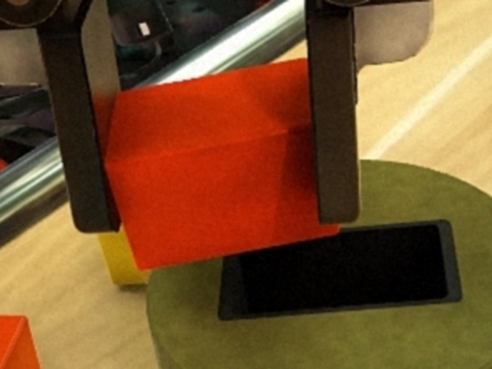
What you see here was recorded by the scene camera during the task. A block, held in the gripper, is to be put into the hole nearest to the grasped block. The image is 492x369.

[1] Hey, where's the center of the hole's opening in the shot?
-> (338, 268)
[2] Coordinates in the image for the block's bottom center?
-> (234, 213)
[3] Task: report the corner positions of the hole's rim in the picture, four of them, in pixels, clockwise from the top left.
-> (236, 241), (437, 224), (451, 297), (231, 315)
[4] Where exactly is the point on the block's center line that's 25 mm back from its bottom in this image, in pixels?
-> (213, 123)
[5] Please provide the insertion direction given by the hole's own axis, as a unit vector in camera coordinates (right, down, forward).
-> [0.13, 0.90, 0.42]
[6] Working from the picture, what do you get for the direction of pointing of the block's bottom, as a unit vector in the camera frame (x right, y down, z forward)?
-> [0.13, 0.73, 0.67]
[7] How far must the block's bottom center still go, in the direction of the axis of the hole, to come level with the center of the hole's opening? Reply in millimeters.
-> 11.6 mm
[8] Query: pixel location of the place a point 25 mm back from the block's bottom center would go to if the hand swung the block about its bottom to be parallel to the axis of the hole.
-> (214, 95)
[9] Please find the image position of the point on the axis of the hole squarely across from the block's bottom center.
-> (331, 216)
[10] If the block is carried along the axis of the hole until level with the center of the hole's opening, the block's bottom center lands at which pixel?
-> (243, 263)
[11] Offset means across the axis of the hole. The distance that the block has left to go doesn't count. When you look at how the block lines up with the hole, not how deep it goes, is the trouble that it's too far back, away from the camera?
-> Yes
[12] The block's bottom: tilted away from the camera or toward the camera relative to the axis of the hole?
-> away
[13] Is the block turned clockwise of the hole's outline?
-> No.
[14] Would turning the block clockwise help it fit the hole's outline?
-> Yes.
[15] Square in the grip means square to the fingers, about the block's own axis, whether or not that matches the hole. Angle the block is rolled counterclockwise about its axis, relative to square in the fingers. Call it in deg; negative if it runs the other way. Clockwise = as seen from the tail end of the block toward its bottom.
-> 9
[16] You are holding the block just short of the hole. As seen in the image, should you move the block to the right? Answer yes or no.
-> Yes
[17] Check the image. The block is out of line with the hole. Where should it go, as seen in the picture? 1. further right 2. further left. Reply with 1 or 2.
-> 1
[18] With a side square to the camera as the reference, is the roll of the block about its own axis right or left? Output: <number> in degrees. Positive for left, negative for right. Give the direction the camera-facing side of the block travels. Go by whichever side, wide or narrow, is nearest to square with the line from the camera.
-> 4
